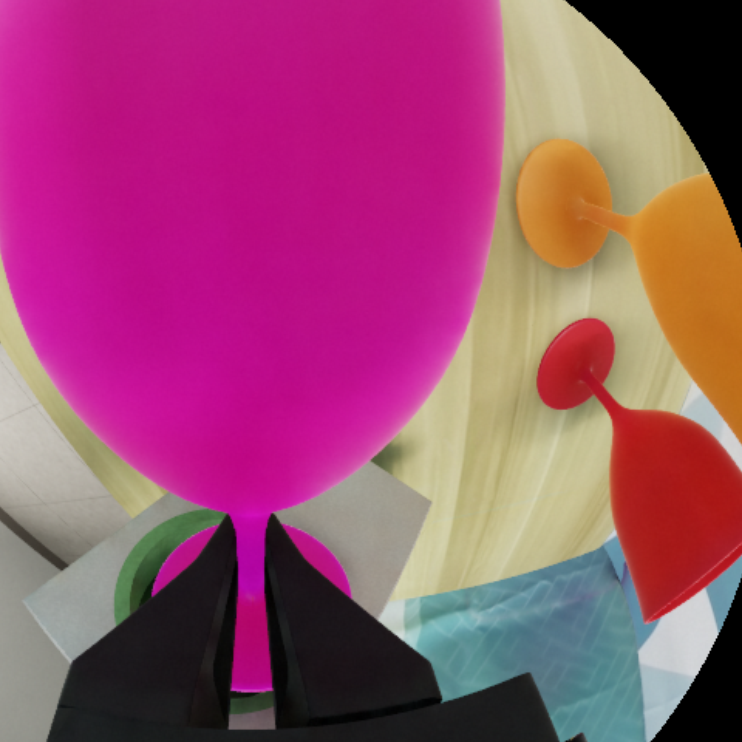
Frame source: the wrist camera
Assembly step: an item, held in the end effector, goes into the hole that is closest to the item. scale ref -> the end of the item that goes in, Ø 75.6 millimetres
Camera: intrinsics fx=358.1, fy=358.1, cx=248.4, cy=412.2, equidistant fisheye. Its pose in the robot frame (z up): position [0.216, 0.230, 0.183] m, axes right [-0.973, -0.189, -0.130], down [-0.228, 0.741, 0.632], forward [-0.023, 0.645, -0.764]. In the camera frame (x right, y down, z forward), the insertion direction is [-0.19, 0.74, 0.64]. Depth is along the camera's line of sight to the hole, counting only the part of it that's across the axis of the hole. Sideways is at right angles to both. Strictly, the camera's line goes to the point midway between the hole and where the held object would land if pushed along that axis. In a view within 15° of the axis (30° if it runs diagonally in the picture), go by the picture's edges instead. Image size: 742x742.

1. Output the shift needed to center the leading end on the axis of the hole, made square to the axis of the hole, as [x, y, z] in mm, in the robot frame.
[6.6, 0.0, -0.3]

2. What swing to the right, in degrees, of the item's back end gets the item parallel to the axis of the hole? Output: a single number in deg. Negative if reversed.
14

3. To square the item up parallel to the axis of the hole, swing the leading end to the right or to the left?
Left

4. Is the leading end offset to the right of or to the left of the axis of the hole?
Right

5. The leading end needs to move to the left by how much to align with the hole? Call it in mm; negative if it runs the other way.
6.4

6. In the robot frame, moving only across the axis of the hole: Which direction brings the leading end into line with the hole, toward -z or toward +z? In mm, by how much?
-z, 0.3 mm

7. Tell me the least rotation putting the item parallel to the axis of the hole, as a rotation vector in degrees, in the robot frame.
[-6, 0, -13]

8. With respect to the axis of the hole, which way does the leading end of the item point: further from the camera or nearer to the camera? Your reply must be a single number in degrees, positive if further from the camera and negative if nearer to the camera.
-2

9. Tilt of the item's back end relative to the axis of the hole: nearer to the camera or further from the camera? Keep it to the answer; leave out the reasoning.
Further

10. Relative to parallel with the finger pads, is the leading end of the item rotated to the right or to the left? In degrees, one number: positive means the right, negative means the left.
0
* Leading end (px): (251, 597)
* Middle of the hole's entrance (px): (230, 601)
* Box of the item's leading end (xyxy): [152, 522, 350, 692]
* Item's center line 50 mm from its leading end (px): (249, 514)
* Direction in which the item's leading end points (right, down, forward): [0.01, 0.83, 0.55]
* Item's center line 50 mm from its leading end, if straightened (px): (288, 535)
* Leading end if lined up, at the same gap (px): (234, 593)
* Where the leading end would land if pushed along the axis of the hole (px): (246, 605)
